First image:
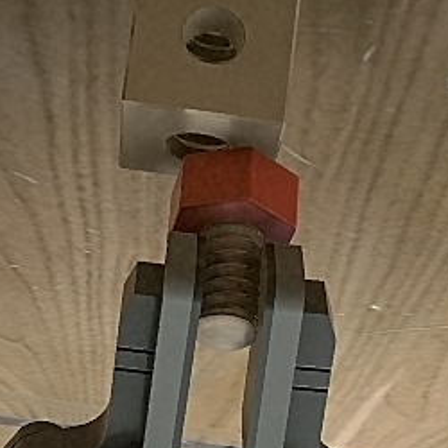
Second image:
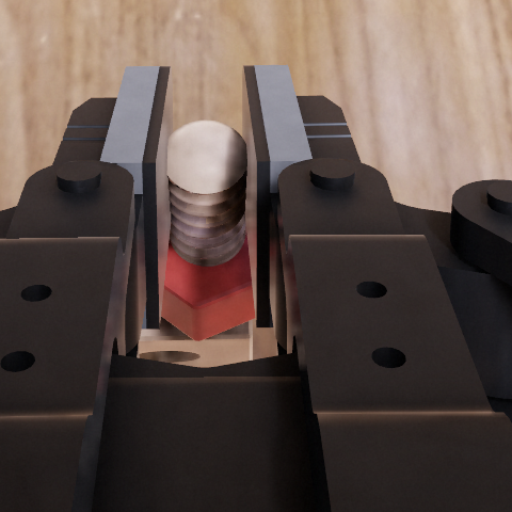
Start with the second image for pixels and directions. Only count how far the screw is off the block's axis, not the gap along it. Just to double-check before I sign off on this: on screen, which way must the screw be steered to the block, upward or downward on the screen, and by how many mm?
Upward, 4.5 mm
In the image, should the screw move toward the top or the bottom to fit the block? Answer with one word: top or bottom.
top
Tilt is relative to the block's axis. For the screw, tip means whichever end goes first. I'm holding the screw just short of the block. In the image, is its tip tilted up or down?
Down
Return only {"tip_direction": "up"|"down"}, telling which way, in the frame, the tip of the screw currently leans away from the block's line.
{"tip_direction": "down"}
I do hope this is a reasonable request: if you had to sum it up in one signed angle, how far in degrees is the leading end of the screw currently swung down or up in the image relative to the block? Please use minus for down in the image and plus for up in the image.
-13.7°
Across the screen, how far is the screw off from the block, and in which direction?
7.8 mm to the right
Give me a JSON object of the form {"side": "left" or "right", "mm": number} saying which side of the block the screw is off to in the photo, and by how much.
{"side": "right", "mm": 7.8}
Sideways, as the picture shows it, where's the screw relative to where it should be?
Too far right
